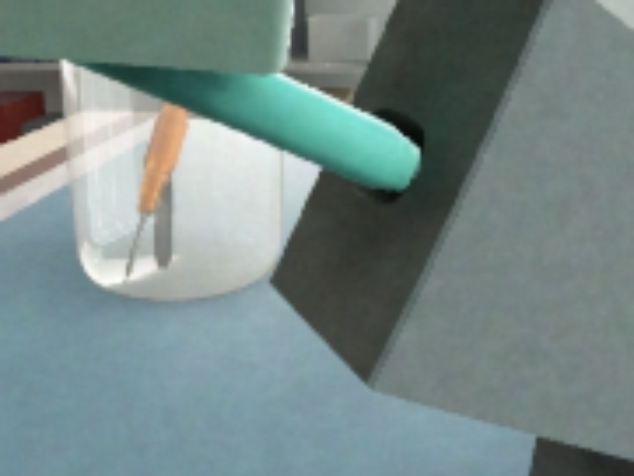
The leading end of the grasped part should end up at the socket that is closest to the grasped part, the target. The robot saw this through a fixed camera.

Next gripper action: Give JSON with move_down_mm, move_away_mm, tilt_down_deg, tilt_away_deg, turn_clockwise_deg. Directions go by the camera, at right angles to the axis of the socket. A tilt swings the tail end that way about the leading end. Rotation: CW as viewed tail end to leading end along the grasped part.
{"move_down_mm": -0.1, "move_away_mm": 8.2, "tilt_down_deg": 0, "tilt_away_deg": -16, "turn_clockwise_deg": 0}
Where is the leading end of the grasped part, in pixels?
(413, 171)
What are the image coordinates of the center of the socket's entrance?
(382, 155)
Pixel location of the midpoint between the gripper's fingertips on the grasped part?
(144, 25)
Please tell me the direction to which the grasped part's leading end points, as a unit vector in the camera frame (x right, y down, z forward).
[0.91, 0.38, 0.14]
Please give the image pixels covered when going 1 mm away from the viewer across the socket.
4.8
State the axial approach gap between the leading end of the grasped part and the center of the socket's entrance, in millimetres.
0.9 mm
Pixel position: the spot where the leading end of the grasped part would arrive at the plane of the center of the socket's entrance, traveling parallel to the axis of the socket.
(420, 174)
